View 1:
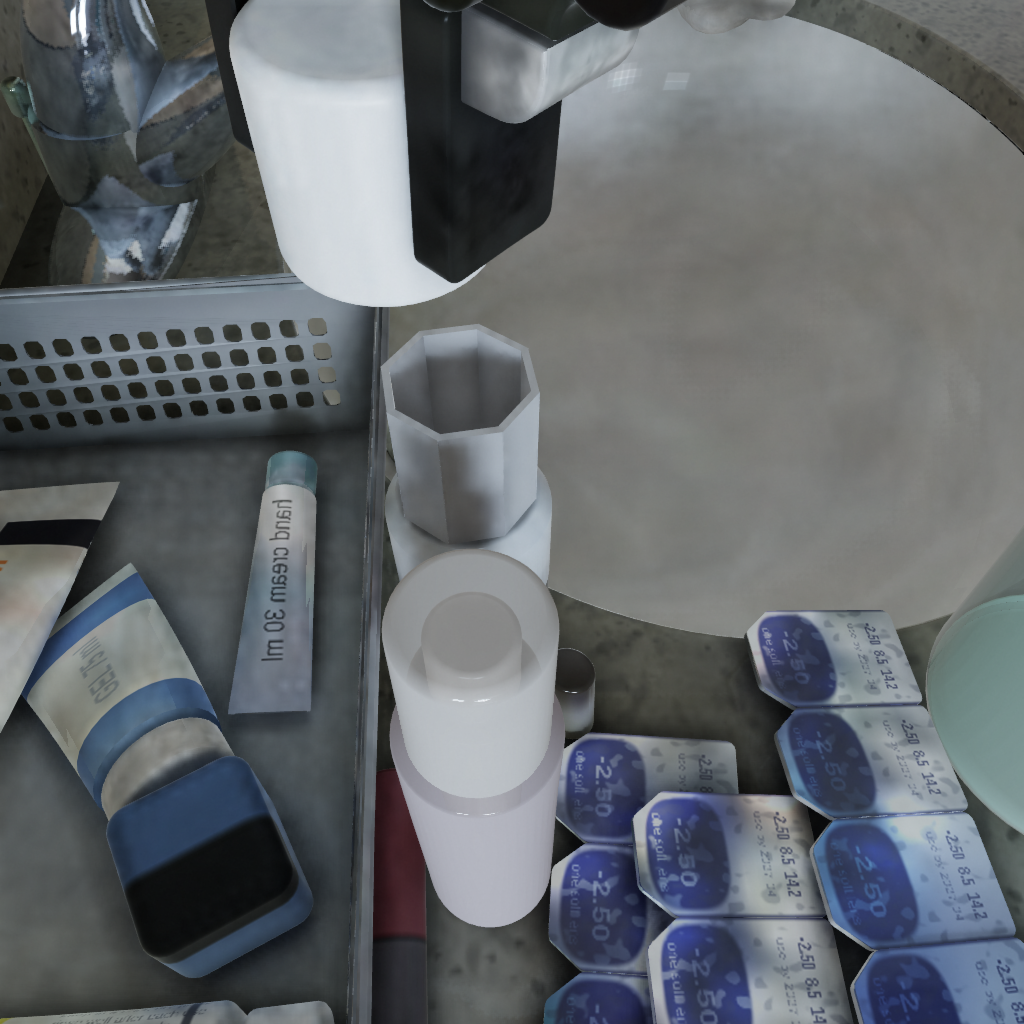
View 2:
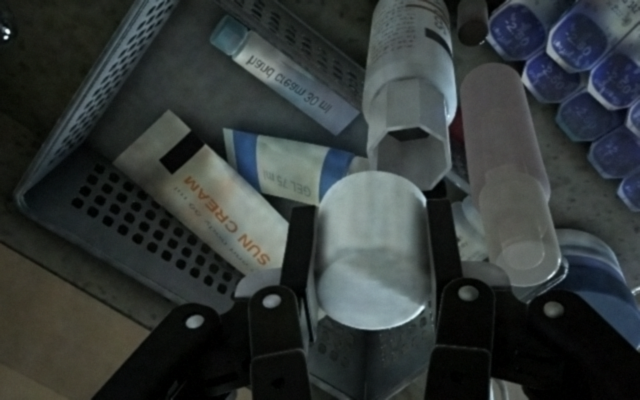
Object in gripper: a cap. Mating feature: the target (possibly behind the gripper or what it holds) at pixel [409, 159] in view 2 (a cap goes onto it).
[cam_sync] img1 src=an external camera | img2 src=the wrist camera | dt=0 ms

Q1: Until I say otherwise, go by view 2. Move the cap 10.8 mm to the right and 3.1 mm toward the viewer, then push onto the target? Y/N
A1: Yes. It's already straight, so go ahead.
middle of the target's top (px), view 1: (459, 379)
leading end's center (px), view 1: (391, 237)
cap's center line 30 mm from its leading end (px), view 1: (366, 50)
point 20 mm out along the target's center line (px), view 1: (453, 291)
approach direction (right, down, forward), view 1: [0.00, 0.58, 0.82]
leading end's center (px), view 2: (374, 213)
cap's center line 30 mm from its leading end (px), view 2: (372, 280)
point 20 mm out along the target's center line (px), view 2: (409, 194)
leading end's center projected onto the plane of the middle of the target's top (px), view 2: (376, 166)
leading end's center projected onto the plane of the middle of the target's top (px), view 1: (407, 356)
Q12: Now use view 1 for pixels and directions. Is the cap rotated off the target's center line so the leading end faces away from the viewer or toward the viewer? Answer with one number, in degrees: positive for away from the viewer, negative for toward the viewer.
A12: 1
